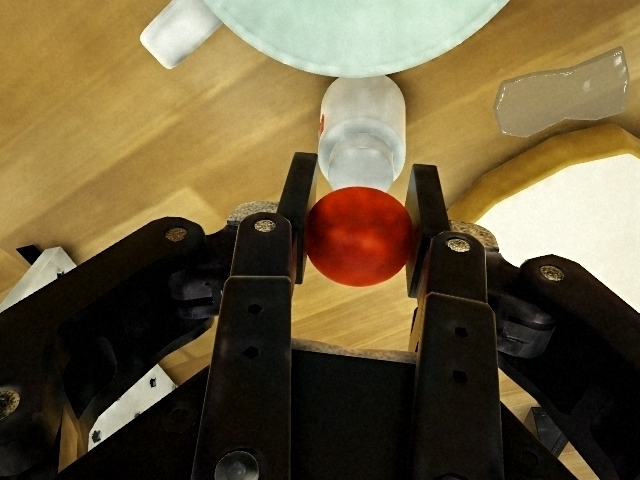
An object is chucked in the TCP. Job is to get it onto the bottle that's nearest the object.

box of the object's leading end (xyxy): [305, 185, 413, 271]
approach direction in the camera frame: [0.08, -0.65, 0.76]
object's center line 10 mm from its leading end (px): [357, 254]
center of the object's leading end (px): [358, 231]
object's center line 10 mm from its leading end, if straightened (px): [357, 255]

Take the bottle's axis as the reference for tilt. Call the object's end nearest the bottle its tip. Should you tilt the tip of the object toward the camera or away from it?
toward

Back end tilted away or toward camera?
toward
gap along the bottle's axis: 31.7 mm
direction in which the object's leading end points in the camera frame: [0.10, -0.61, 0.79]
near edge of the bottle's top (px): [361, 147]

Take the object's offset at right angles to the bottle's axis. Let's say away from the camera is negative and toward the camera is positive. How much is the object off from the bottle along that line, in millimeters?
+2.6 mm
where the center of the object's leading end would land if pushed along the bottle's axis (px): [360, 170]
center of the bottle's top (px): [360, 177]
